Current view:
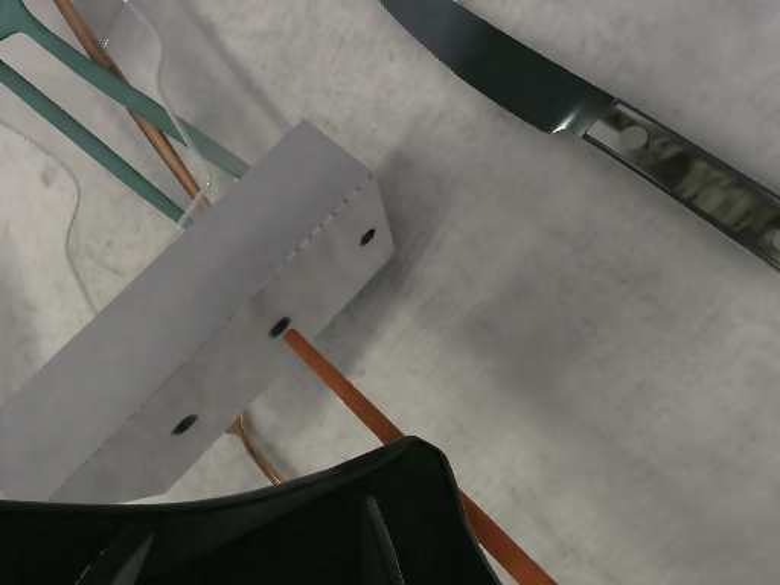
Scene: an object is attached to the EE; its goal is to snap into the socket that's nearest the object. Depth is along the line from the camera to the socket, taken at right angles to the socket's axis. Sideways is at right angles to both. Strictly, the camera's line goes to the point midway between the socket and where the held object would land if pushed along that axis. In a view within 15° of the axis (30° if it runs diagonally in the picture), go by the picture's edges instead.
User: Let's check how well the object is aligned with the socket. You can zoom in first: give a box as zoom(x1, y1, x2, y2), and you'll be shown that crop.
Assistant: zoom(230, 260, 390, 420)
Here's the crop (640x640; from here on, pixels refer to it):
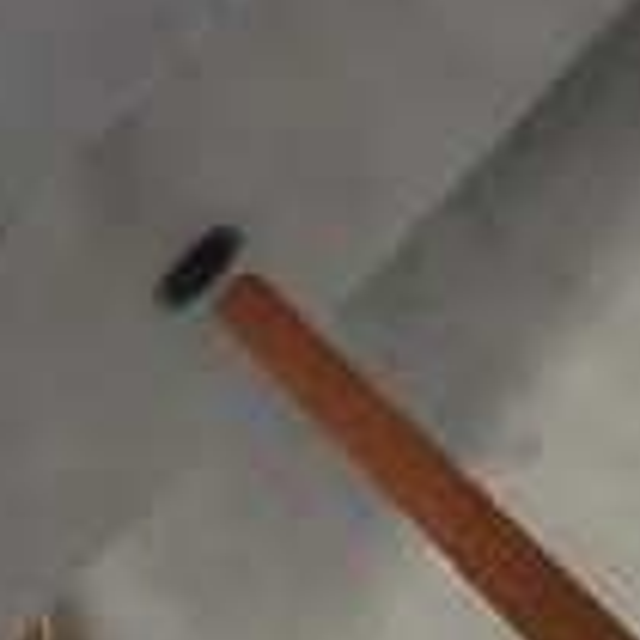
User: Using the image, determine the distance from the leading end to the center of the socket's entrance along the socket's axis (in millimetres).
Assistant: 4.4 mm
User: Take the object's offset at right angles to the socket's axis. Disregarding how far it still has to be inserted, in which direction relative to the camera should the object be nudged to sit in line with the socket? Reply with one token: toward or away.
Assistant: away
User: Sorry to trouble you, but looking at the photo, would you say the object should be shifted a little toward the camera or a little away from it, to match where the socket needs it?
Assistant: away
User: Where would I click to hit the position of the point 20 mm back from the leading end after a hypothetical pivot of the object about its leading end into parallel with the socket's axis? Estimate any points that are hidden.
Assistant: (410, 465)
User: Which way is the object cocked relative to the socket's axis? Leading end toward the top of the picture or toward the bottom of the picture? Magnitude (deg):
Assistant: Up, 1 degree
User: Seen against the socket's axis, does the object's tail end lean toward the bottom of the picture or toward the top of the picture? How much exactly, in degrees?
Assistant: Down, 1 degree
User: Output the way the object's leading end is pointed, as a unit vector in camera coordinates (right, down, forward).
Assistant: [-0.72, -0.63, 0.29]
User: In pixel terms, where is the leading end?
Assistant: (233, 290)
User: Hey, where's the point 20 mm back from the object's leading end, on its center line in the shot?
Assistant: (407, 466)
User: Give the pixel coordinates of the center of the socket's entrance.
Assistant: (199, 268)
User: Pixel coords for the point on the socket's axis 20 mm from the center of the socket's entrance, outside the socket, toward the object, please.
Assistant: (370, 437)
